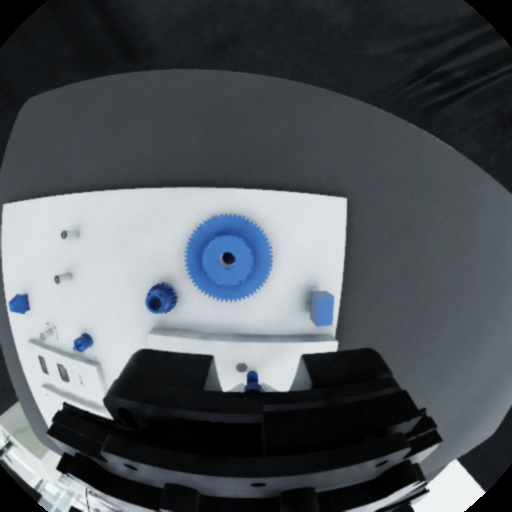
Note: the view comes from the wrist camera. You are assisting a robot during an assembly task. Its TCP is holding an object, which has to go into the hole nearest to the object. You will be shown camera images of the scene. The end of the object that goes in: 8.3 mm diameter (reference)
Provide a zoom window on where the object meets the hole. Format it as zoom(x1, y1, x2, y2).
zoom(180, 310, 280, 410)
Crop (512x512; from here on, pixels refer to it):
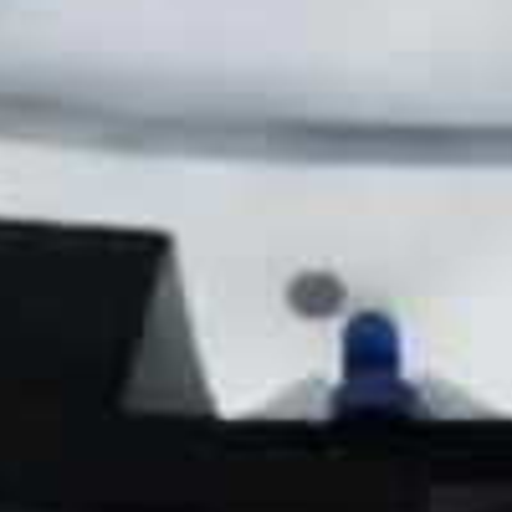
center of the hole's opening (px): [315, 295]
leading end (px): [370, 331]
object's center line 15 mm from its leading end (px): [372, 386]
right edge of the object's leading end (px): [398, 331]
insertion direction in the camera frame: [-0.05, -0.07, 1.00]
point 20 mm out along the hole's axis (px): [314, 371]
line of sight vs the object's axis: 32 degrees
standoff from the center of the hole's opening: 2.0 mm
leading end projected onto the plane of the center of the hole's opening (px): [370, 324]

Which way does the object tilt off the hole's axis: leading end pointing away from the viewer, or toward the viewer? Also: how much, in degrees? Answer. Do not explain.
2 degrees away

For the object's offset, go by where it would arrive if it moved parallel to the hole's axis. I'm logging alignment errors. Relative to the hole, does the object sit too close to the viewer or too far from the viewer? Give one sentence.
It sits too far from the viewer.
